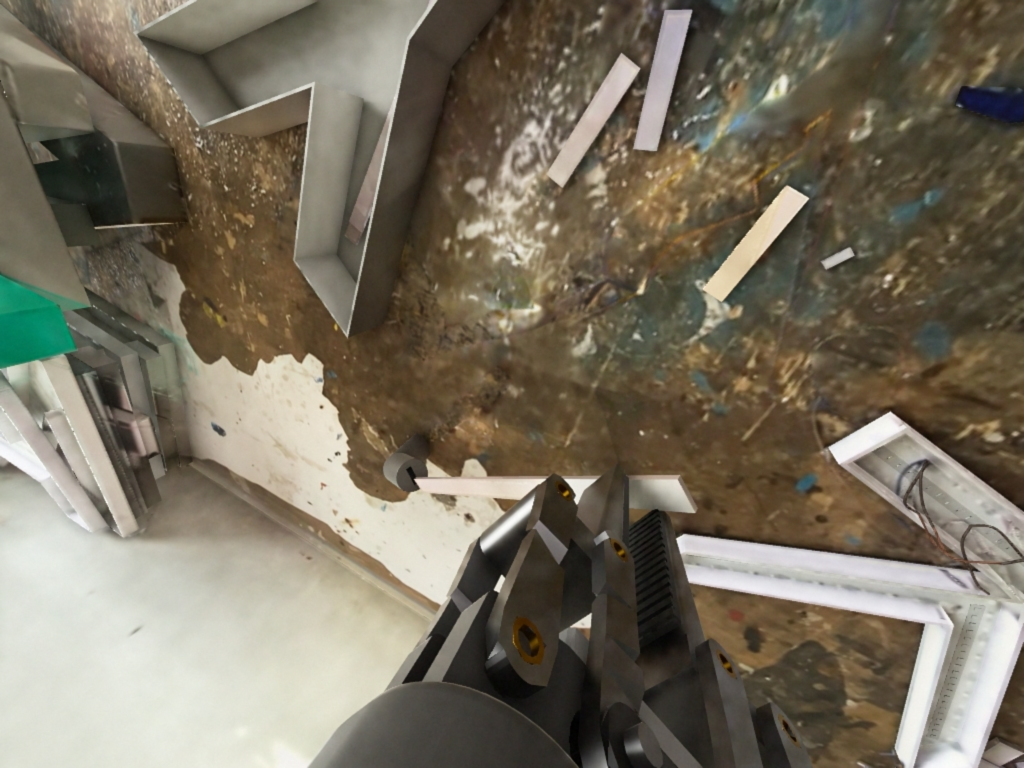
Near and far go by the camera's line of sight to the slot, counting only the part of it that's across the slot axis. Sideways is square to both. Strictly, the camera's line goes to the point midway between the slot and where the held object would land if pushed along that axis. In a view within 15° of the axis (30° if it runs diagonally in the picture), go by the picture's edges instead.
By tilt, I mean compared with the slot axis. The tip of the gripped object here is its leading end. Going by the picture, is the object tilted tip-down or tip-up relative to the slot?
tip-down

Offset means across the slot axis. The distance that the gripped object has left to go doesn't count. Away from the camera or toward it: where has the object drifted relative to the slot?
Away from it

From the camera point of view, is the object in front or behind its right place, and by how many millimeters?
Behind, 4.4 mm

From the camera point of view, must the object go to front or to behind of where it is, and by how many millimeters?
To front, 4.4 mm

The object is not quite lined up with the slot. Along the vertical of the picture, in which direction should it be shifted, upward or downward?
Upward

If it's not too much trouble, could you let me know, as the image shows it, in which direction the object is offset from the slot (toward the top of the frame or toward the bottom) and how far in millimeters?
Toward the bottom of the frame, 4.0 mm

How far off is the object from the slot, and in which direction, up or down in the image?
4.0 mm down
